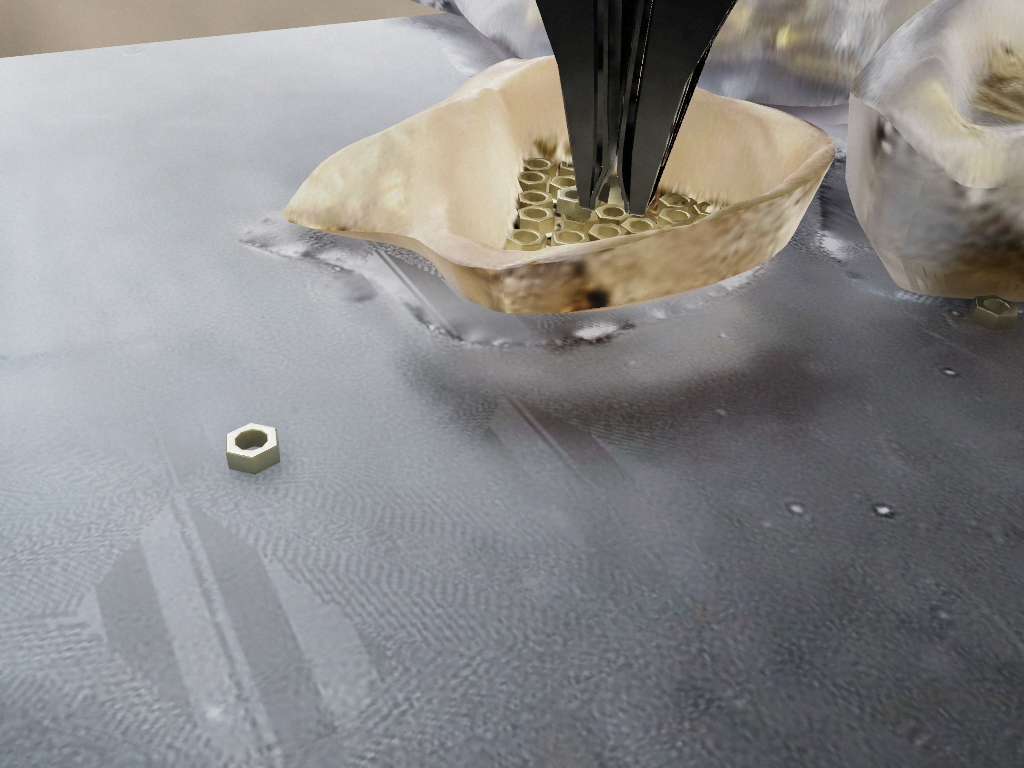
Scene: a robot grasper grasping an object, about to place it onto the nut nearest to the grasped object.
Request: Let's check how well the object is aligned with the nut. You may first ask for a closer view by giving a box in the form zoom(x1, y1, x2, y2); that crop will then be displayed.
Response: zoom(550, 160, 650, 260)
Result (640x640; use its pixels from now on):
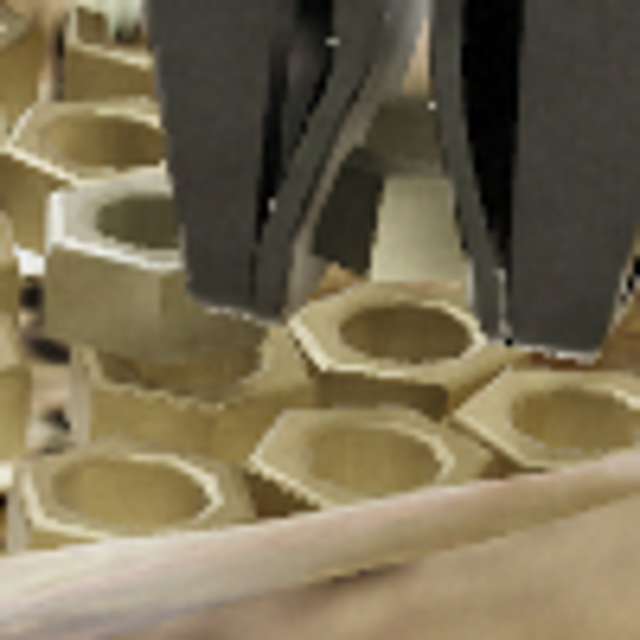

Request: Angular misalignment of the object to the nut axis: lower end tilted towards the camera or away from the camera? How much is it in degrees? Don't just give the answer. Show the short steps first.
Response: If it were straight, the object would be seen about 66° from end-on
It's seen about 69° from end-on
Its back end leans 69 - 66 = 3° away from the camera, so its lower end points towards the camera
Answer: towards, 3°

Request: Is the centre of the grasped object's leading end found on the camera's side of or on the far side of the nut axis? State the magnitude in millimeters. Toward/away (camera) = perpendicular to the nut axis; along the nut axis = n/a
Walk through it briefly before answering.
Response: Lower end at [398, 239], nut at [372, 455]
Gap along the axis ≈ 8.2 mm
Pushed straight on, it lands at [373, 459]
Its miss has a component of 4.1 px towards the camera
Scale that way ≈ 12.99 px/mm
Offset = 4.1 / 12.99 = 0.3 mm
Answer: camera's side, 0.3 mm
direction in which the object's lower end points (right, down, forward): [-0.09, 0.83, 0.55]
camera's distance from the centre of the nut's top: 20.4 cm
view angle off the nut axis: 64°
